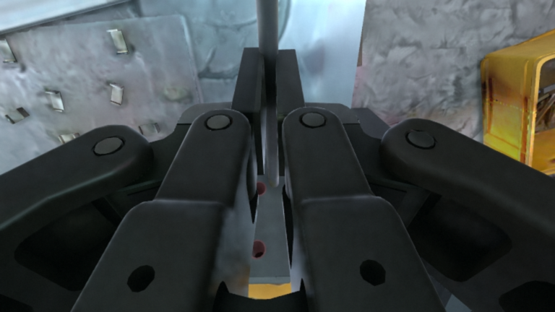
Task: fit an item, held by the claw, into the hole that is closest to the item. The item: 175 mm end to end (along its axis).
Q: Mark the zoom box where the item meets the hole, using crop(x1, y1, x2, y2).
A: crop(230, 130, 330, 230)
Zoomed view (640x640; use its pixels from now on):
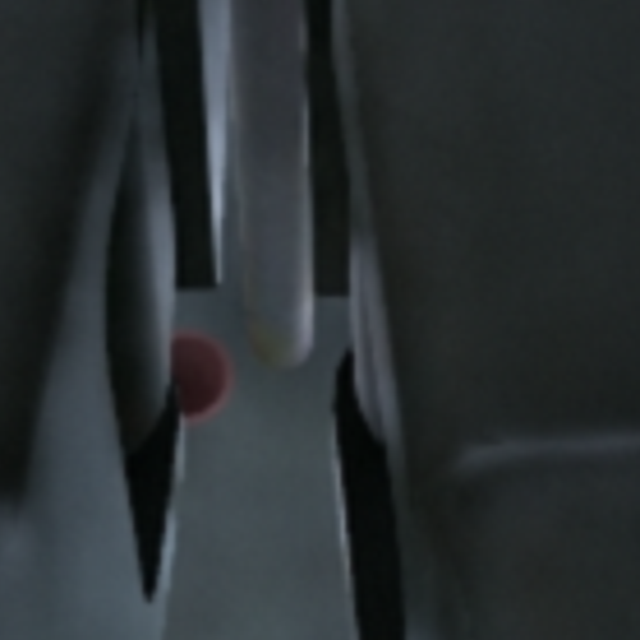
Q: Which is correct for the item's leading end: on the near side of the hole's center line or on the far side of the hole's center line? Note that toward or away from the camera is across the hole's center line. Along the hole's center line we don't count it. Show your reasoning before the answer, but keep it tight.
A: Leading end at x=280, y=343, hole at x=183, y=376
Gap along the axis ≈ 0.5 mm
Pushed straight in, it lands at x=280, y=346
Its miss has a component of 18.9 px to the far side
Scale that way ≈ 9.5 px/mm
Offset = 18.9 / 9.5 = 2.0 mm
So: far side
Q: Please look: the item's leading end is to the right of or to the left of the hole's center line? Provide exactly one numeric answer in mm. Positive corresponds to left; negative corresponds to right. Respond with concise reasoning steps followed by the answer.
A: Leading end at x=280, y=343, hole at x=183, y=376
Gap along the axis ≈ 0.5 mm
Pushed straight in, it lands at x=280, y=346
Its miss has a component of 100.2 px right
Scale that way ≈ 10.47 px/mm
Offset = 100.2 / 10.47 = 9.6 mm
So: -9.6
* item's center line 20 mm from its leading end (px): x=276, y=233
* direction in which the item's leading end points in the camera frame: [0.01, 0.56, 0.83]
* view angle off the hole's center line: 26°
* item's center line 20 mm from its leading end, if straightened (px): x=275, y=236
